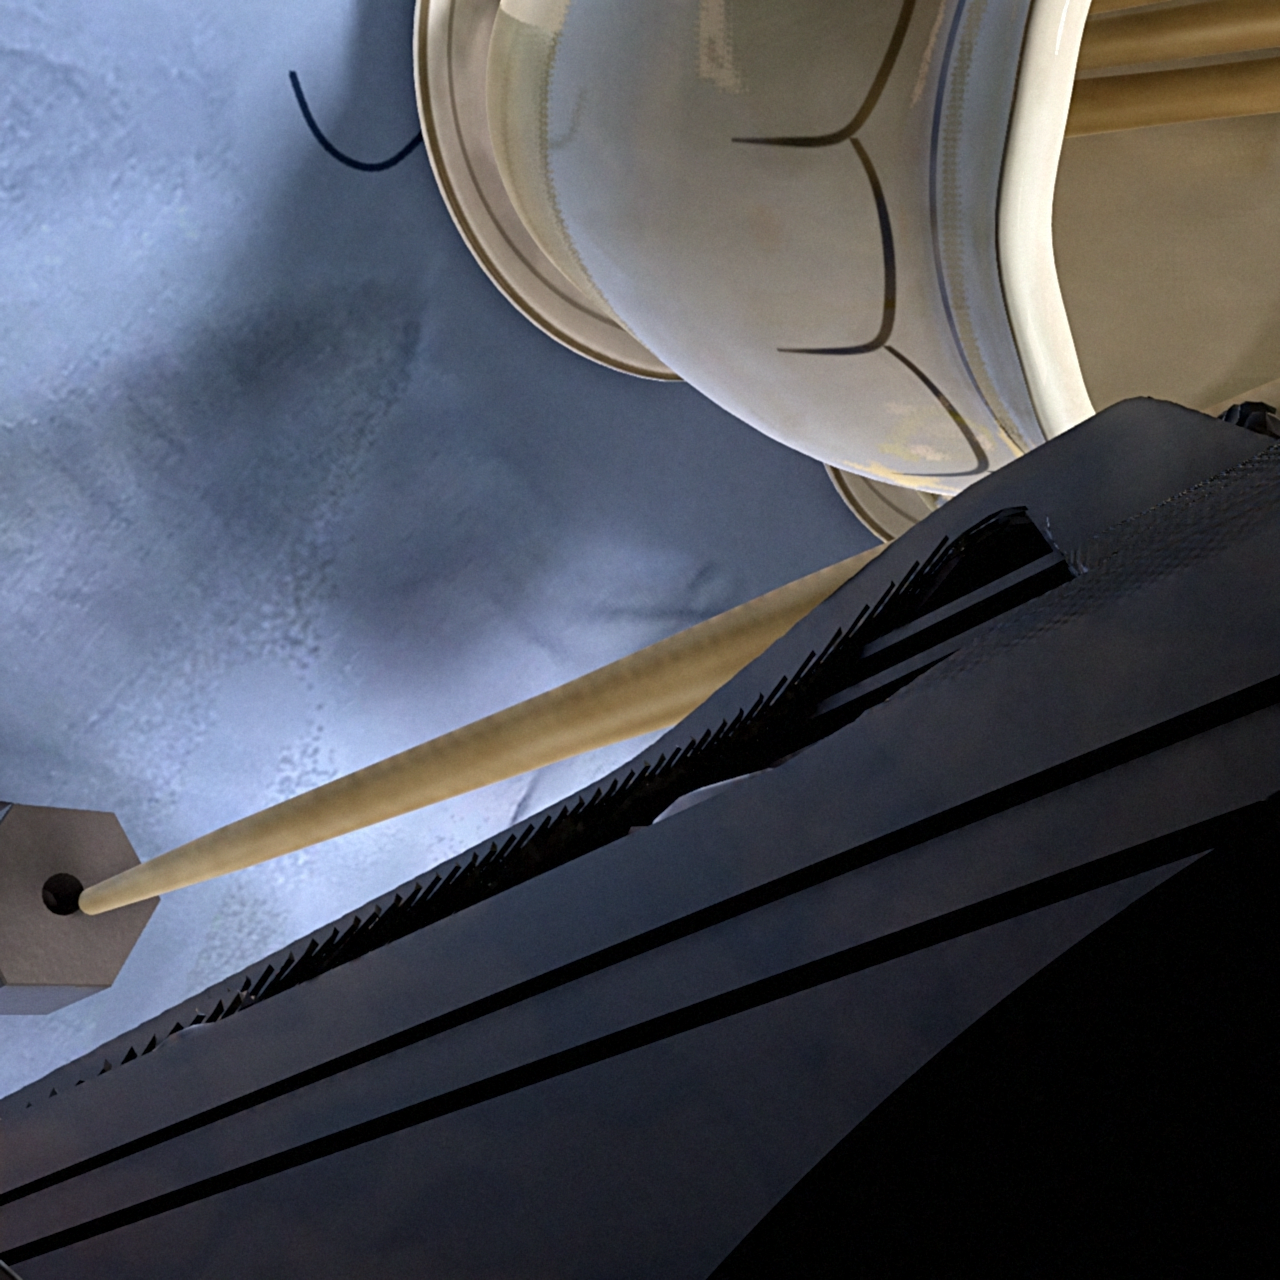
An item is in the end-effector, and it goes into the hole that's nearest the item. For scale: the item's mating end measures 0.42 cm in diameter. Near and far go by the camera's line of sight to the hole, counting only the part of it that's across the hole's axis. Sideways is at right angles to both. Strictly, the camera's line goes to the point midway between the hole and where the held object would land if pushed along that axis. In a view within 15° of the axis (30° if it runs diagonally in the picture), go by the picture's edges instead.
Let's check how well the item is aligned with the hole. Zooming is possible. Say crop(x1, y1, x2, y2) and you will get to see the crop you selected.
crop(0, 810, 160, 970)
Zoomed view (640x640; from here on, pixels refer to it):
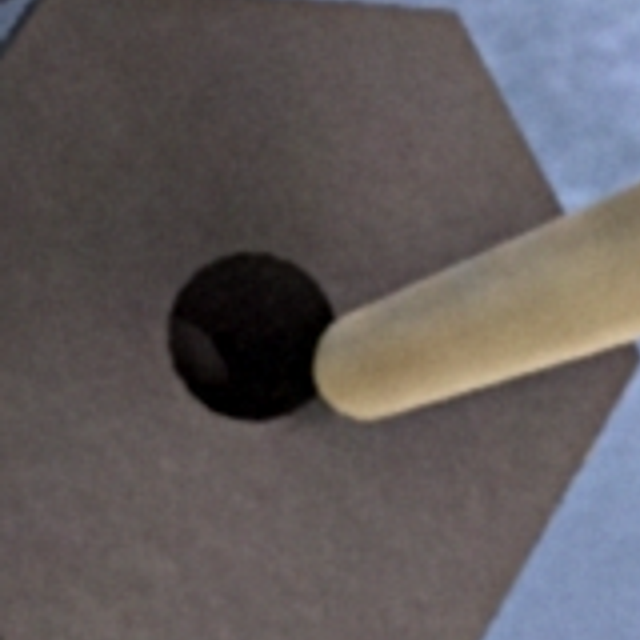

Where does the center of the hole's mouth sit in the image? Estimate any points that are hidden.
(253, 336)

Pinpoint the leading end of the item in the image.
(353, 370)

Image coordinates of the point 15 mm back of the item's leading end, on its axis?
(507, 311)

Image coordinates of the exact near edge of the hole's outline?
(177, 378)

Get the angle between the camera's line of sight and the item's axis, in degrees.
21.0°

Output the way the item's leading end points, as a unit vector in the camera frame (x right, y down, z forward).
[-0.63, 0.26, 0.73]

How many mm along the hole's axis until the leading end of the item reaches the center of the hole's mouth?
5.6 mm

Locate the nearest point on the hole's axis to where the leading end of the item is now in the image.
(313, 303)

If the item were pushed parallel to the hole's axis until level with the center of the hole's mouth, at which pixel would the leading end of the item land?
(293, 403)

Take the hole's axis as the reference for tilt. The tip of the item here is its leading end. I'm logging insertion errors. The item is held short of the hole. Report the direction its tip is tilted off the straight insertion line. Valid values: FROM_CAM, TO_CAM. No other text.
FROM_CAM

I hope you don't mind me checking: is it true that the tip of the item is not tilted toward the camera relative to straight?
Yes

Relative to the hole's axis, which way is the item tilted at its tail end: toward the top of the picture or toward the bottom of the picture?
Down

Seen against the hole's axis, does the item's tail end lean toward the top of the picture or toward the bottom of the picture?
Down
